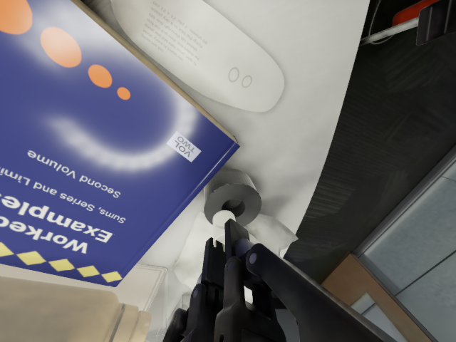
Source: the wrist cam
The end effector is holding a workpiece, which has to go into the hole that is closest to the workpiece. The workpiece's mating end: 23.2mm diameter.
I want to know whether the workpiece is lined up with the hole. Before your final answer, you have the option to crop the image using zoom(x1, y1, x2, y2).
zoom(170, 140, 270, 240)
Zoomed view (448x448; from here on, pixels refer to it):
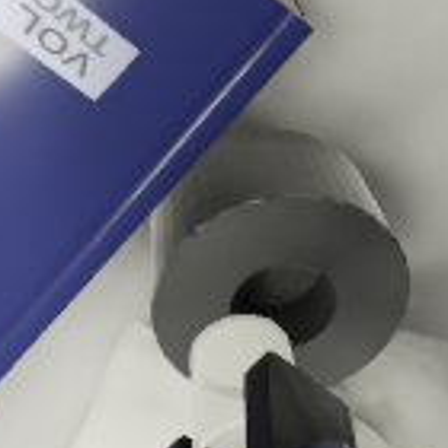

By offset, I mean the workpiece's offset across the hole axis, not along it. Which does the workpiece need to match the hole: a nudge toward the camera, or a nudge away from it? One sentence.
It needs a nudge away from the camera.

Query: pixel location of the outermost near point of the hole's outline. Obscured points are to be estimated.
(275, 264)

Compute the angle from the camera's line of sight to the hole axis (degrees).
41

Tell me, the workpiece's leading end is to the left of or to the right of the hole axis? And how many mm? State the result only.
12 mm left

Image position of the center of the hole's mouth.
(283, 307)

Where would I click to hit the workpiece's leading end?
(240, 350)

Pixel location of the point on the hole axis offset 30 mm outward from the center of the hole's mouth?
(308, 399)

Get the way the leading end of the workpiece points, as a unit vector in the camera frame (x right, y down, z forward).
[-0.12, -0.45, 0.89]

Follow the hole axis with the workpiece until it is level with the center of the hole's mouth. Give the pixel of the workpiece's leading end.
(232, 304)
